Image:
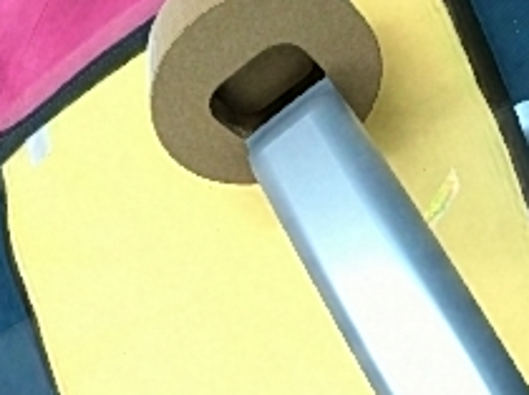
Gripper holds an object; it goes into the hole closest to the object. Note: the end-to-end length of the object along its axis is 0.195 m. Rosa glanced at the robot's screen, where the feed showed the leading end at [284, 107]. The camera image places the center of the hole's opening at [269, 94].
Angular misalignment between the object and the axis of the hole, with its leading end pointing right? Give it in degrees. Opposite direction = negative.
-6
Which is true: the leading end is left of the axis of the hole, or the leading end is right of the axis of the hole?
right
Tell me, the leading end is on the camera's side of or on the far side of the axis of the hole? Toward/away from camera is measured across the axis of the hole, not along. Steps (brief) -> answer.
Leading end at [284, 107], hole at [269, 94]
Gap along the axis ≈ 1.7 mm
Pushed straight in, it lands at [283, 105]
Its miss has a component of 16.0 px away from the camera
Scale that way ≈ 2.31 px/mm
Offset = 16.0 / 2.31 = 6.9 mm
Answer: far side
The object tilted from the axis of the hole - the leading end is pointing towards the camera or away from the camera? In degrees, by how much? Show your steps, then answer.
If it were straight, the object would be seen about 34° from end-on
It's seen about 51° from end-on
Its tail end leans 51 - 34 = 17° away from the camera, so its leading end points towards the camera
Answer: 17° towards
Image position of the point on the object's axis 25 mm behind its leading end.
[314, 156]
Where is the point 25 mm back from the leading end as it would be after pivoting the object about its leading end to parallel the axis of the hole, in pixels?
[301, 146]
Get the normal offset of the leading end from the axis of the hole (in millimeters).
7.6
